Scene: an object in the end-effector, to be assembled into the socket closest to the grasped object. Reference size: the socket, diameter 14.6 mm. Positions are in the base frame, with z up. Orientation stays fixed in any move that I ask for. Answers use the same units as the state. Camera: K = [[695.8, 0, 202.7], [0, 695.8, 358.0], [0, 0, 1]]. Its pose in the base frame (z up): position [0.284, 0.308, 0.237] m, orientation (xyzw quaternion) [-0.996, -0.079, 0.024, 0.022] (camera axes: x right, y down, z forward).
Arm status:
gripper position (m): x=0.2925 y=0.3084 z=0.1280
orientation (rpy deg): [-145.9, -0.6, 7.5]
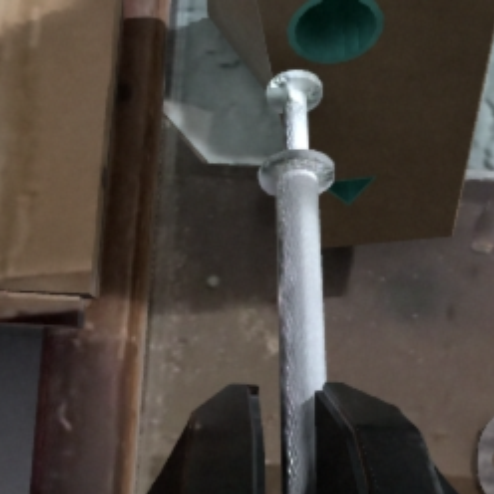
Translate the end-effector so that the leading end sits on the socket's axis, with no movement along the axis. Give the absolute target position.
x=0.3001 y=0.3097 z=0.1286
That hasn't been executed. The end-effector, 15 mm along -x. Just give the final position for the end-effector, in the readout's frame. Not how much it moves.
x=0.2775 y=0.3084 z=0.1280
